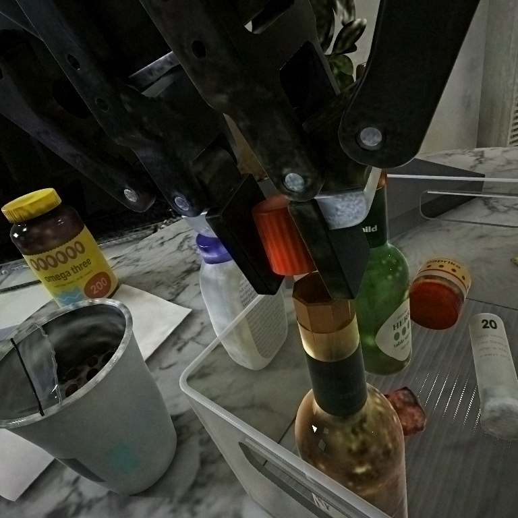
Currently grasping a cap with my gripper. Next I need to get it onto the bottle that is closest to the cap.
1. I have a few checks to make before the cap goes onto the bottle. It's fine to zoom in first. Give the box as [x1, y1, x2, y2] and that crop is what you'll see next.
[210, 160, 380, 330]
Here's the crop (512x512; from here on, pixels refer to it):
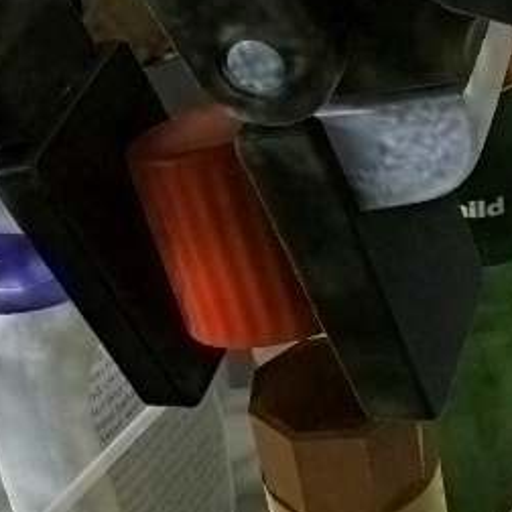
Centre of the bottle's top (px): x=331, y=384
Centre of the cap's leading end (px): x=286, y=301
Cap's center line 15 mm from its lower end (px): x=250, y=171
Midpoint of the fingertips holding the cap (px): x=311, y=347
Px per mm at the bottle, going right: 9.2
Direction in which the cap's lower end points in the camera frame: [0.29, 0.90, 0.32]
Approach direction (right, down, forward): [0.24, 0.81, 0.53]
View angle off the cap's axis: 69.1°
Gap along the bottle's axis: 9.3 mm
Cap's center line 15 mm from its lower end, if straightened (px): x=261, y=180
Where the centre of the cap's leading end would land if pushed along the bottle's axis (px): x=300, y=368

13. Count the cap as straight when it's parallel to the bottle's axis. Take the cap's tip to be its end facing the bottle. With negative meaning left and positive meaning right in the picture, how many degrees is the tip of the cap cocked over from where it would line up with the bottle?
3.8°

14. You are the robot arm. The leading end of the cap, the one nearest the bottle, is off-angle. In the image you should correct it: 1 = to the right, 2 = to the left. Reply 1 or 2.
2

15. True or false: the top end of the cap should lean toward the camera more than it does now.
True

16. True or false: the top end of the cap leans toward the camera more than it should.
False

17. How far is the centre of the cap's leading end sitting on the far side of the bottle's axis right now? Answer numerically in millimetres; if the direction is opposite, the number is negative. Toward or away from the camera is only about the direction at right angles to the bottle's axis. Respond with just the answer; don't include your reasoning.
3.9

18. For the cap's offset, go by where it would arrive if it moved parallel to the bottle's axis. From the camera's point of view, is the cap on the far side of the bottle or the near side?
The far side
